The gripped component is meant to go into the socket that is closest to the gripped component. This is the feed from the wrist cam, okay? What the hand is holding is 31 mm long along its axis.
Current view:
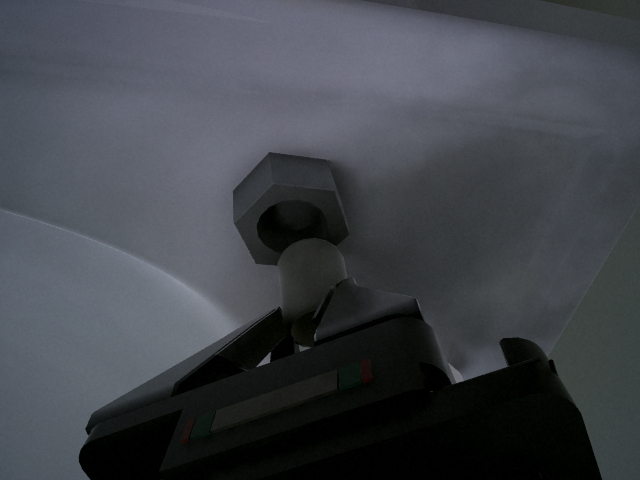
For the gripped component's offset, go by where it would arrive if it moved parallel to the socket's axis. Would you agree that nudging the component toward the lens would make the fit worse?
No
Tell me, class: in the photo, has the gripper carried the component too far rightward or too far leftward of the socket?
It has carried it too far rightward.
